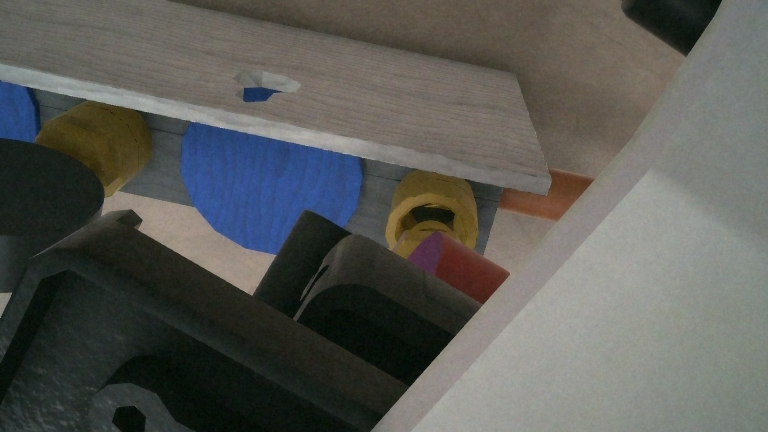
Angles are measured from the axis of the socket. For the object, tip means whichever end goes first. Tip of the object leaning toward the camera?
No
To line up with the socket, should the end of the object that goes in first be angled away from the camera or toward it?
toward
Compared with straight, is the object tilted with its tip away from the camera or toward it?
It's tilted with its tip away from the camera.
